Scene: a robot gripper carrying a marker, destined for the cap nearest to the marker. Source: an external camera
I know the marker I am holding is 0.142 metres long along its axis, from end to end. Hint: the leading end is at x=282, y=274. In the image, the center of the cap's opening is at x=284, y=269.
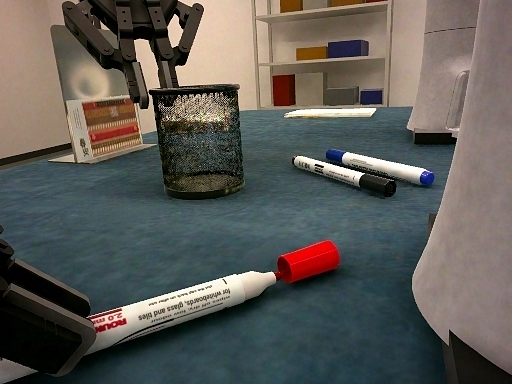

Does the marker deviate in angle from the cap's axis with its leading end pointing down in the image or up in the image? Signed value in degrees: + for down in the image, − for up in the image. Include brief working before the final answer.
Leading end at x=282, y=274
50 mm back along its center line: x=193, y=302
If it were straight, that would be at x=194, y=304
The difference has a component of 2.6 px up in the image
At about 2.16 px/mm, that's 2.6 / 2.16 = 1.2 mm
Its tail end leans asin(1.2 / 50) = 1° that way, so its leading end points down in the image
=> 1
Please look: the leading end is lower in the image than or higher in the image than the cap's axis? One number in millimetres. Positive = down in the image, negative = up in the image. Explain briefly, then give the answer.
Leading end at x=282, y=274, cap at x=284, y=269
Gap along the axis ≈ 2.3 mm
Pushed straight in, it lands at x=286, y=273
Its miss has a component of 4.2 px down in the image
Scale that way ≈ 1.9 px/mm
Offset = 4.2 / 1.9 = 2.2 mm
=> 2.2
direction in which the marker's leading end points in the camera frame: [0.88, -0.17, 0.45]
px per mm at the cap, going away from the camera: 0.9
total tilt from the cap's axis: 1°
